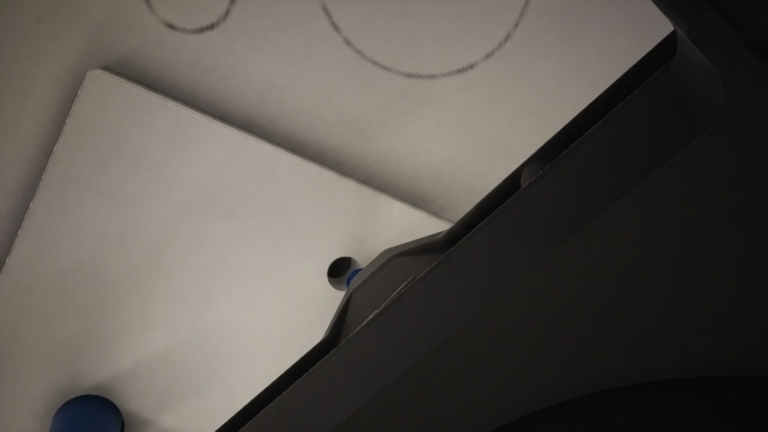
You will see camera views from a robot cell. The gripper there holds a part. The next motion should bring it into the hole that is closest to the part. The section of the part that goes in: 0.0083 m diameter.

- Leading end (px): (361, 284)
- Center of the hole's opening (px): (344, 273)
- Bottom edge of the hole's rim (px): (345, 291)
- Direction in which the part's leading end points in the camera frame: [-0.31, -0.01, 0.95]
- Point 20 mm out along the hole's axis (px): (361, 294)
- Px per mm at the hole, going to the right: 3.8
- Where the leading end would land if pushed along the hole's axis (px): (357, 279)
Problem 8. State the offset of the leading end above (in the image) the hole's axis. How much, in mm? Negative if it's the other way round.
-2
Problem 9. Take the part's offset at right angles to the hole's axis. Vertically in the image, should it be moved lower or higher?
Higher
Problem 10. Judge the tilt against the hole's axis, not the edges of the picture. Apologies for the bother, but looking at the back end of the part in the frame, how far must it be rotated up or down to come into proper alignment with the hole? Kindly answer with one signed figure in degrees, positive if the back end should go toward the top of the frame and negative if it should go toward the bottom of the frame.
-9.0°
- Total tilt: 10.1°
